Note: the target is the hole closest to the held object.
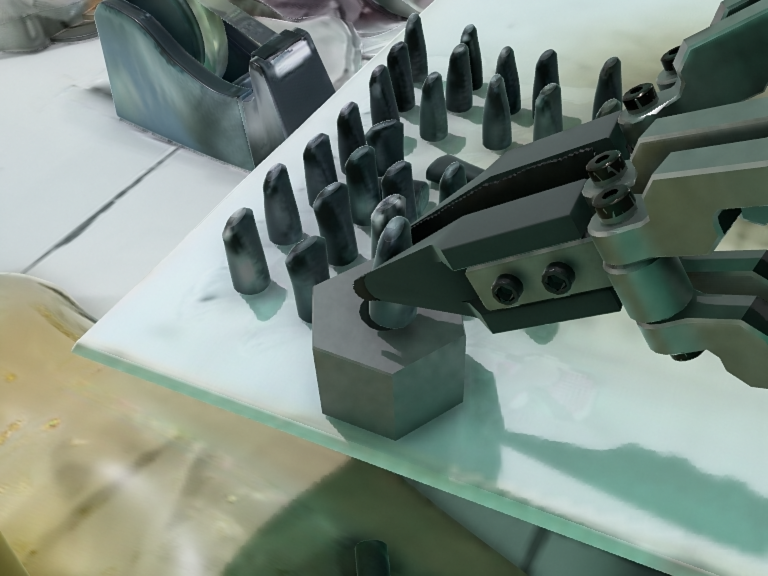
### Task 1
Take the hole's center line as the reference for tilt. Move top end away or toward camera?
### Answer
toward

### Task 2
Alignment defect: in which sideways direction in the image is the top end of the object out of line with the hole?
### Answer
Right

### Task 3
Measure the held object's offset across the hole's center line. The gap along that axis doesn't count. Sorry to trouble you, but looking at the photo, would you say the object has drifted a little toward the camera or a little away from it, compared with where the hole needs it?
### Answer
toward

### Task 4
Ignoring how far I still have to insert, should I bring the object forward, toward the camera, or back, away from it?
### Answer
I should bring it back.

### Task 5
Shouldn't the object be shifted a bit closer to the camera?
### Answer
No

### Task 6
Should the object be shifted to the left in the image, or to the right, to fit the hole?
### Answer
It should be shifted to the left.
